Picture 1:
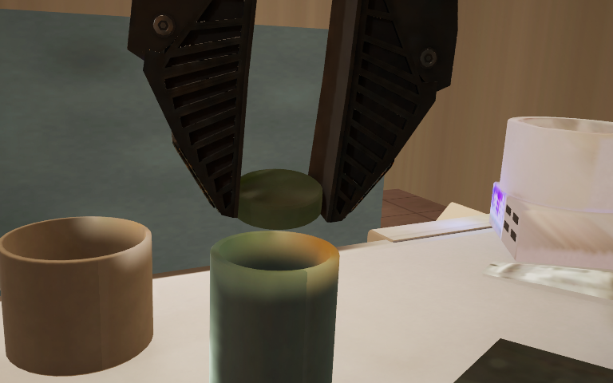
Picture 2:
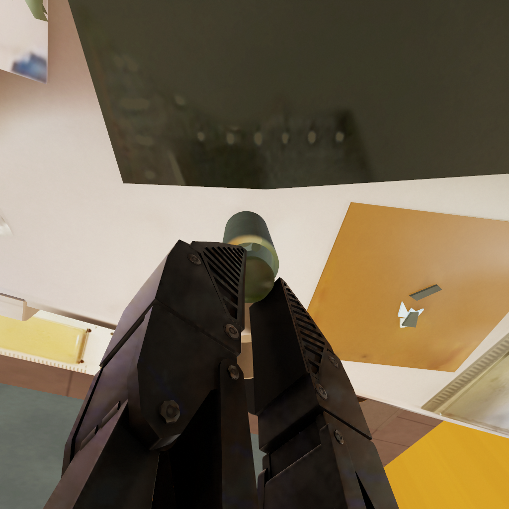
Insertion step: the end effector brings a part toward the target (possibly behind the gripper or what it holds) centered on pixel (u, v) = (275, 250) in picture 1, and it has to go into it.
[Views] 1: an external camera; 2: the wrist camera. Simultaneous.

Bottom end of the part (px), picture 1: (276, 208)
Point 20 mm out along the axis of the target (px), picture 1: (277, 184)
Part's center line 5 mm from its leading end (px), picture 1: (277, 192)
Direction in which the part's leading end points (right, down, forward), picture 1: [-0.05, 0.90, 0.44]
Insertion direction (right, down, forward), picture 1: [-0.05, 0.97, 0.24]
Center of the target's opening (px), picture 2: (249, 266)
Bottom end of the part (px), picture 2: (249, 277)
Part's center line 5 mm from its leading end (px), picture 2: (251, 281)
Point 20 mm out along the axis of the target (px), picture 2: (250, 284)
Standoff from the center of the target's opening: 12.8 mm
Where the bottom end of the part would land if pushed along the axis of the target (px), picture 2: (248, 267)
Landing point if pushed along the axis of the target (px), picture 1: (275, 249)

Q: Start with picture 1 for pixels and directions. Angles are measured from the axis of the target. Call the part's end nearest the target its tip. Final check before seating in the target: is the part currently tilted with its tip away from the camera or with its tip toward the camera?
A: It is tilted with its tip 12° away from the camera.

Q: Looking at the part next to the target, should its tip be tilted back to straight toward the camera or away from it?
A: Its tip should be tilted back toward the camera.

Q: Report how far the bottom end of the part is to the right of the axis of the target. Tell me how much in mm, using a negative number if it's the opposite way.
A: 0.0

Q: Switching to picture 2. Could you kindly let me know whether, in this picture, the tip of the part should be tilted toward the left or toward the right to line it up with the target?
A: The tip should be tilted toward the right.

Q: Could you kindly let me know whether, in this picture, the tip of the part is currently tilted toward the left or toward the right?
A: The tip is tilted toward the left.
